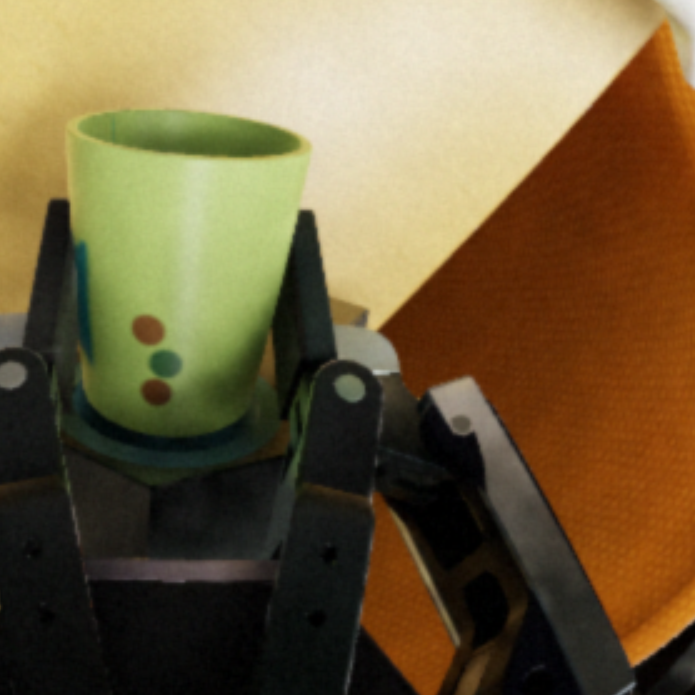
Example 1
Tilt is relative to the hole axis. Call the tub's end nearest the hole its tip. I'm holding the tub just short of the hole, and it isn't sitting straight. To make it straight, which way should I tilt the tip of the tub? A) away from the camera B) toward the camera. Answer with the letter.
B

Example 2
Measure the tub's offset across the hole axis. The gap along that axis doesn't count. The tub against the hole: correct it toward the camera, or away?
away

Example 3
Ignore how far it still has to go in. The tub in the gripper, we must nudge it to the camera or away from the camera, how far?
Away from the camera, 2.0 mm.

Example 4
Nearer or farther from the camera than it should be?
nearer
